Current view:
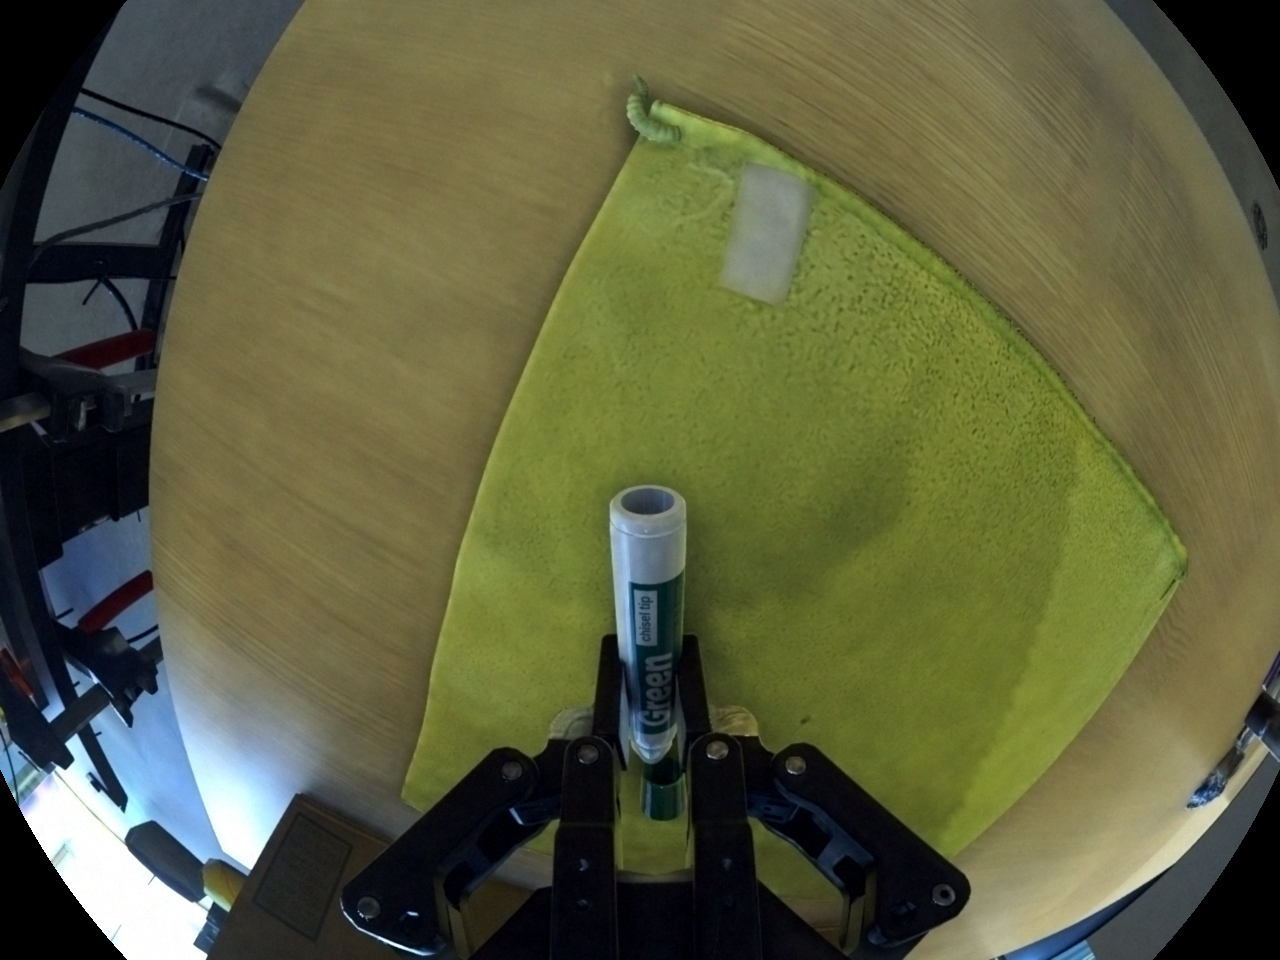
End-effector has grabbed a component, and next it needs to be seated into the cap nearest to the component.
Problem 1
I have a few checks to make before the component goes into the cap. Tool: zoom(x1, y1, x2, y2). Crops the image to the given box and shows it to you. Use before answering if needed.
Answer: zoom(560, 650, 710, 800)
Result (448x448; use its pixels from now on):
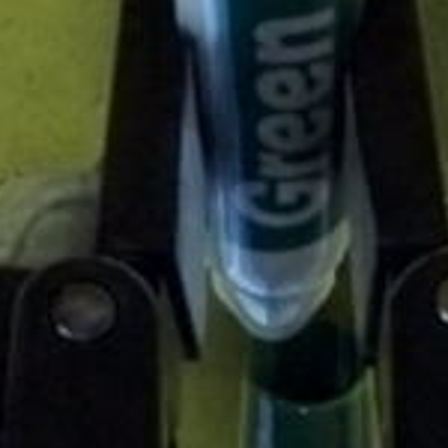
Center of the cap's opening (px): x=307, y=361
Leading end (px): x=273, y=313
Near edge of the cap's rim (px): x=309, y=404
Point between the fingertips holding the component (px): x=268, y=15
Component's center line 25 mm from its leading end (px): x=272, y=201
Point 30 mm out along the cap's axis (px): x=306, y=203
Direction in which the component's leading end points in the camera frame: [0.02, 0.89, 0.45]

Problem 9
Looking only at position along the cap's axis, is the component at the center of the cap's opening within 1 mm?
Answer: No
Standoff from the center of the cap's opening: 10 mm
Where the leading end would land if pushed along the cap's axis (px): x=275, y=361
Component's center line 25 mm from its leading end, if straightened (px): x=269, y=173

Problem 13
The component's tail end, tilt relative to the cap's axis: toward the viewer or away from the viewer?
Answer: Toward

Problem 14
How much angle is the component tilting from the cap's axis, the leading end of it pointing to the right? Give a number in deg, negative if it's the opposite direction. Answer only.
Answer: -1

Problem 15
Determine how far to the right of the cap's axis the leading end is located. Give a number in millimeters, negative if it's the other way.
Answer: -4
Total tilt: 10°
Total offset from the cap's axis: 4 mm
